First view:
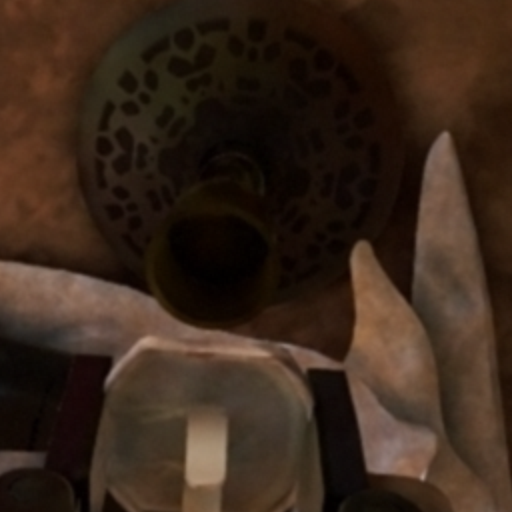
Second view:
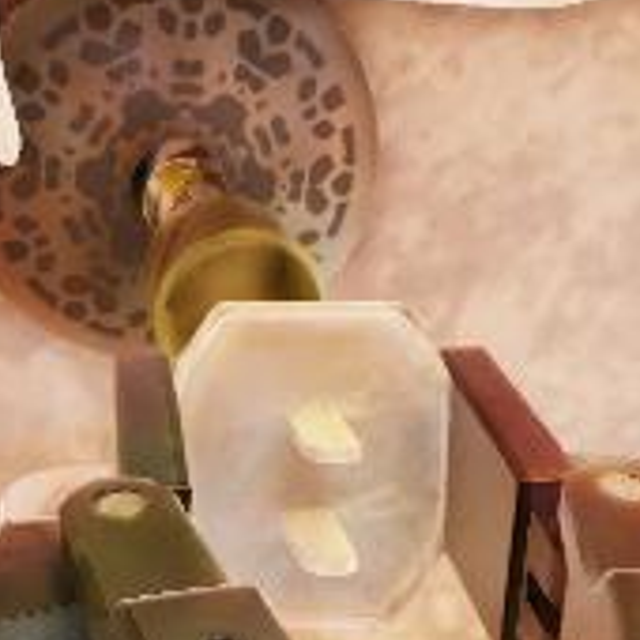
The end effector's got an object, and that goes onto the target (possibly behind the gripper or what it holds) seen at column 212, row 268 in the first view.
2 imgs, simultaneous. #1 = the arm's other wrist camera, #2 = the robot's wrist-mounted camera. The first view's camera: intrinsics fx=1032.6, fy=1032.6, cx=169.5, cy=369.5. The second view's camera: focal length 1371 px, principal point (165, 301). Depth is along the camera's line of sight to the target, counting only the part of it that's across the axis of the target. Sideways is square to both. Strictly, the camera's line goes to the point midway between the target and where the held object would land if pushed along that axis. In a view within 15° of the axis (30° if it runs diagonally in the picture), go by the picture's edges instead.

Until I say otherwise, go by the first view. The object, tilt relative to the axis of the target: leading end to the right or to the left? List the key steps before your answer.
Leading end at (206, 432)
10 mm back along its center line: (204, 474)
If it were straight, that would be at (200, 464)
The difference has a component of 5.7 px to the right
At about 6.29 px/mm, that's 5.7 / 6.29 = 0.9 mm
Its tail end leans asin(0.9 / 10) = 5° that way, so its leading end points to the left
Answer: left
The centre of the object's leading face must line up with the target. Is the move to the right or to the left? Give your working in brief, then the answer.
Leading end at (206, 432), target at (212, 268)
Gap along the axis ≈ 59.7 mm
Pushed straight on, it lands at (230, 294)
Its miss has a component of 22.3 px to the right
Scale that way ≈ 4.6 px/mm
Offset = 22.3 / 4.6 = 4.8 mm
Answer: left
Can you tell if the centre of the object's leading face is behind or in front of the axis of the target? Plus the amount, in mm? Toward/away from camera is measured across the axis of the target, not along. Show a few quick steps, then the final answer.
The first view: leading end at (206, 432), target at (212, 268)
The second view: leading end at (304, 462), target at (242, 314)
Let g be the gap along the axis, d the offset away from the first view's camera, and s the offset to the right in the first view
s ≈ 4.8 mm
In the first view it looks 26.9 mm out along the axis: 0.37 g + 0.93 d - 0.03 s = 26.9
In the second view it looks 19.2 mm out along the axis: 0.43 g - 0.76 d - 0.49 s = 19.2
Solving: g = 59.6 mm, d = 5.4 mm
Answer: 5.4 mm behind
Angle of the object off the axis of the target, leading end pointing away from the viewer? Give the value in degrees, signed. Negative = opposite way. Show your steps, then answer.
Leading end at (206, 432)
10 mm back along its center line: (204, 474)
If it were straight, that would be at (200, 464)
The difference has a component of 10.5 px away from the viewer
At about 5.3 px/mm, that's 10.5 / 5.3 = 2.0 mm
Its tail end leans asin(2.0 / 10) = 12° that way, so its leading end points toward the viewer
Answer: -12
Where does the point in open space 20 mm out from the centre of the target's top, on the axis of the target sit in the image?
(204, 305)
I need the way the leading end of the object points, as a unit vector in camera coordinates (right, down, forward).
[0.06, -0.63, 0.77]
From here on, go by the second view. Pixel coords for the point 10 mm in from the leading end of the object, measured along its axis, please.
(320, 487)
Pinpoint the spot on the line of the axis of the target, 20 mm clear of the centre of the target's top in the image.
(268, 365)
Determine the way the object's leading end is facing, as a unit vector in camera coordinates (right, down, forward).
[-0.07, -0.17, 0.98]
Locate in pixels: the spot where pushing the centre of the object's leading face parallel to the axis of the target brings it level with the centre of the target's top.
(218, 283)
